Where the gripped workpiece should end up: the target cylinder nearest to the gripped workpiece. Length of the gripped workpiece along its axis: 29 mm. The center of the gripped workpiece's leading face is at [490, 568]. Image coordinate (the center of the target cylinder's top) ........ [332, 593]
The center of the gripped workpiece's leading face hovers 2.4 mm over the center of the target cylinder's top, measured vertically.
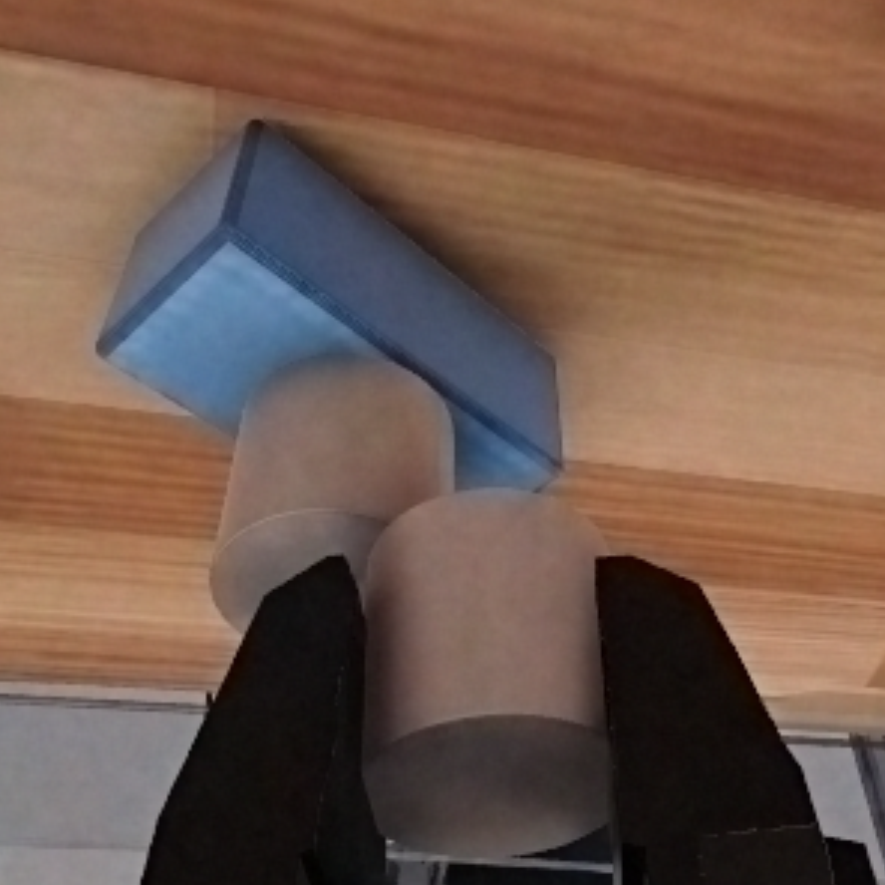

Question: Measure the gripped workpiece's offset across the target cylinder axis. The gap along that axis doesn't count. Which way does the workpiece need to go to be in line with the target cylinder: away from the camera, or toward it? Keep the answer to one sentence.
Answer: It needs to go away from the camera.

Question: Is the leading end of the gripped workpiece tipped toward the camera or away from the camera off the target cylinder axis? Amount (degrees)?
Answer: Toward, 1.2°

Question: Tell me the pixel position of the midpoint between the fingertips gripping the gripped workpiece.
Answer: [493, 632]

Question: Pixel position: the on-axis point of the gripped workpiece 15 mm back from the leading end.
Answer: [493, 674]

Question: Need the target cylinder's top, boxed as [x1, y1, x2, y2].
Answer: [207, 512, 451, 664]

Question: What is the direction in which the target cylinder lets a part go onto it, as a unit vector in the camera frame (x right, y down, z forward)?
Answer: [-0.11, -0.69, 0.72]

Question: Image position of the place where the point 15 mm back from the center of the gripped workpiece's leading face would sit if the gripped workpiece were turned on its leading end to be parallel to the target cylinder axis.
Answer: [492, 673]

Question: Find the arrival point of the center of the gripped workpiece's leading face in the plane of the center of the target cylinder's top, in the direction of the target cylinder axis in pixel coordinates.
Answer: [490, 553]
